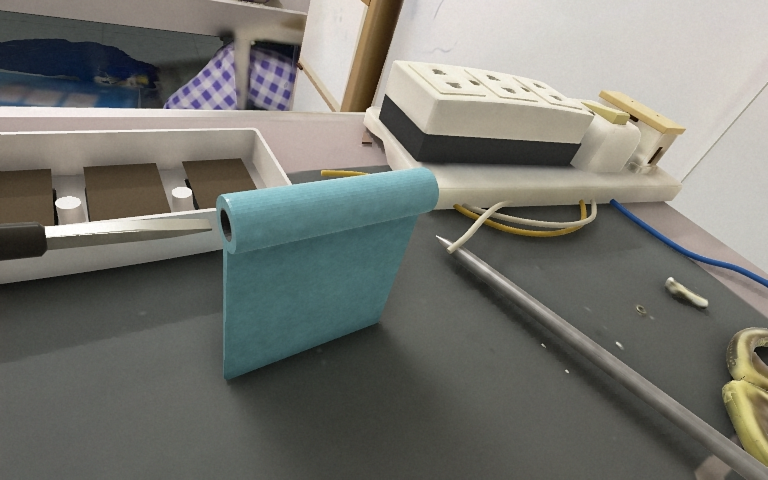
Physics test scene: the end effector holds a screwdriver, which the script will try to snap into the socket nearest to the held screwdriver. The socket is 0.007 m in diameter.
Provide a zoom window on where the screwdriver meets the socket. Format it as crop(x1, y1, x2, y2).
crop(10, 90, 240, 320)
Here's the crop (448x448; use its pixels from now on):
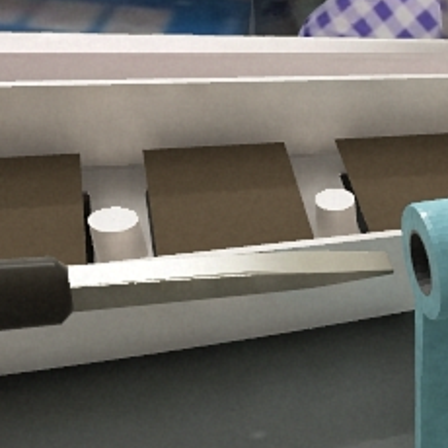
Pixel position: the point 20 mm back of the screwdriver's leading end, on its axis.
(176, 280)
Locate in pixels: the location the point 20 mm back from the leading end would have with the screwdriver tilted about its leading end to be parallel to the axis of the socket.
(179, 299)
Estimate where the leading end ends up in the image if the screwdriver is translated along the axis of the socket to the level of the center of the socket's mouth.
(419, 257)
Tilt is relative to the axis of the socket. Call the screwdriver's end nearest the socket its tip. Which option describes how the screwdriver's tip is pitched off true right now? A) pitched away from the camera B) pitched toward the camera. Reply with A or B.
A
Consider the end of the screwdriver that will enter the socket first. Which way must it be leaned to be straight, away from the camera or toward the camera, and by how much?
Toward the camera, 3.1°
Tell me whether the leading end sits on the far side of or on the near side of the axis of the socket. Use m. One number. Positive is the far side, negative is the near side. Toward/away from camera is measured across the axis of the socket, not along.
-0.0002
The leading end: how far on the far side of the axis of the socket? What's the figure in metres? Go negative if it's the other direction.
-0.0002
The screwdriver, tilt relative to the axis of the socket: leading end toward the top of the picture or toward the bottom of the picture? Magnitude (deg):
down, 5.2°
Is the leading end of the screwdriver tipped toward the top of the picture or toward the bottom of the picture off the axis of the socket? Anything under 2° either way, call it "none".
down
